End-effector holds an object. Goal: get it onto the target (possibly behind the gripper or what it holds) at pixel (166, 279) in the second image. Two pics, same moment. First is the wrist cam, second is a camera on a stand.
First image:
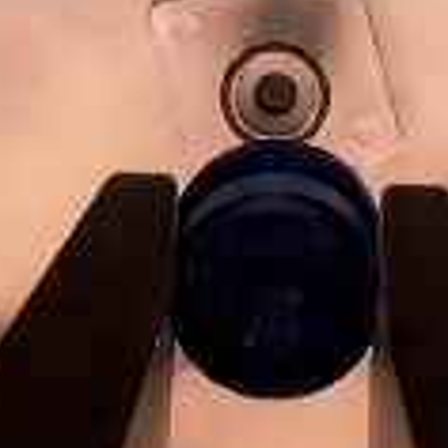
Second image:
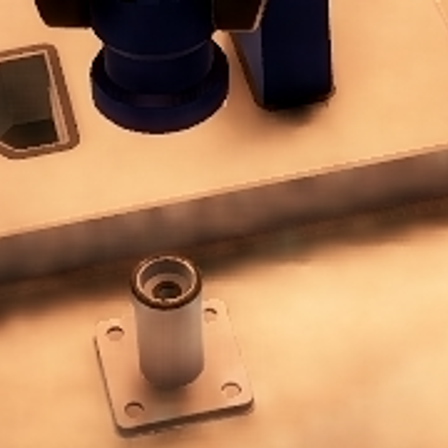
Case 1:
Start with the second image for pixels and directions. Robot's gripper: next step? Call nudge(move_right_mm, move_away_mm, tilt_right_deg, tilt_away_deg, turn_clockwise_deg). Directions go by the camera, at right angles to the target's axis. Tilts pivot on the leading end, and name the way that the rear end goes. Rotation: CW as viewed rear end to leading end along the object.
nudge(-0.7, -7.8, -1, -4, 0)
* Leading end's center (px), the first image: (276, 241)
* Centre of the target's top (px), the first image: (275, 97)
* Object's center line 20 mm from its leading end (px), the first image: (274, 322)
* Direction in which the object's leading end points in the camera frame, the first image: [0.01, -0.24, 0.97]
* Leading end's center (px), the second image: (160, 92)
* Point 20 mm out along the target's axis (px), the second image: (157, 145)
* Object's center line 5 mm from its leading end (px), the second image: (158, 50)
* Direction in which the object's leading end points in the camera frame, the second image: [0.06, 0.56, 0.83]
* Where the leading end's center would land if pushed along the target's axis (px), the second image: (168, 229)
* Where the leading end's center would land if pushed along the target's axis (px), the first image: (277, 198)
